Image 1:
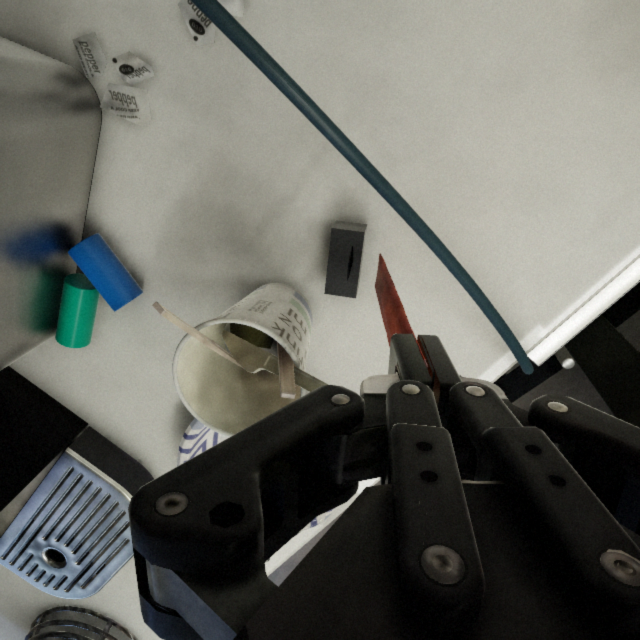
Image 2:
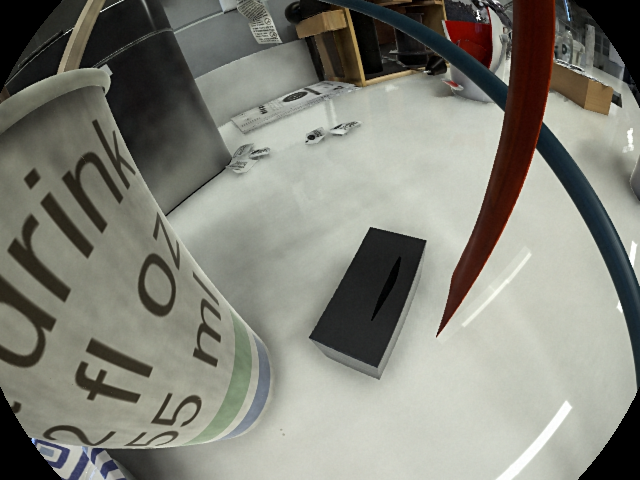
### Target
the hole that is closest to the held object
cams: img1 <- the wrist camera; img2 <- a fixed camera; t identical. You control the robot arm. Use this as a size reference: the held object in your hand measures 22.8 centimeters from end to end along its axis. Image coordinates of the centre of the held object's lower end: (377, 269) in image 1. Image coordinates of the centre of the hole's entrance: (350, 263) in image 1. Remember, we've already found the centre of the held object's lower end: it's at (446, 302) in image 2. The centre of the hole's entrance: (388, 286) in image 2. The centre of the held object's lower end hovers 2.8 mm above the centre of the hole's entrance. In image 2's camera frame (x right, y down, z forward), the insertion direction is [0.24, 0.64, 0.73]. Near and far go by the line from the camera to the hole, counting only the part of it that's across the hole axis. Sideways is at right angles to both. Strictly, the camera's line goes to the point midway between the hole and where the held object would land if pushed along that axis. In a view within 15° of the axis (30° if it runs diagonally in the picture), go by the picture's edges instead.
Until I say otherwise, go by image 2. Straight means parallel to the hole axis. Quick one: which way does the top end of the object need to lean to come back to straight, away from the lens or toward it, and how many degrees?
Toward the lens, 7°
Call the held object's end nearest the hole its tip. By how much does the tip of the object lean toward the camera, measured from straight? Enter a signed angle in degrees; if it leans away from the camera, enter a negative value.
7°
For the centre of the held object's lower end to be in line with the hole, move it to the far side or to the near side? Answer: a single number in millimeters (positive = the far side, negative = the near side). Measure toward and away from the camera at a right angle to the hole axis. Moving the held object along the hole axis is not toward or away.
3.4
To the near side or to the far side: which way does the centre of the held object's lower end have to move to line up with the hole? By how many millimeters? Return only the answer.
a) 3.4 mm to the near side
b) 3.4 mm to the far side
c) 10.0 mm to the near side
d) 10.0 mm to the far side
b
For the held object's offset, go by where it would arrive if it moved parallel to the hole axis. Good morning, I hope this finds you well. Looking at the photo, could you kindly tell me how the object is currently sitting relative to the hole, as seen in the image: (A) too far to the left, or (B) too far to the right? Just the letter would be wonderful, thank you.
B
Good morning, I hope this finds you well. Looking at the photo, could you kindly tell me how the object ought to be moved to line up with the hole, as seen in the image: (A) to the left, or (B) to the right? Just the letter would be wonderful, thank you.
A
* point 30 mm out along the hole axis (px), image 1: (346, 275)
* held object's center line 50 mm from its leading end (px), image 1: (382, 283)
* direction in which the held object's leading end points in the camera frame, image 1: [0.06, -0.27, 0.96]
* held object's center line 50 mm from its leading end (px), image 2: (510, 151)
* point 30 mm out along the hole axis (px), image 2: (386, 226)
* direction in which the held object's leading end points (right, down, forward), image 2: [0.10, 0.71, 0.70]
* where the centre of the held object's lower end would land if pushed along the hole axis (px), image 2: (444, 306)
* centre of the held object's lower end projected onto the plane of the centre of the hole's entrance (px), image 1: (377, 268)
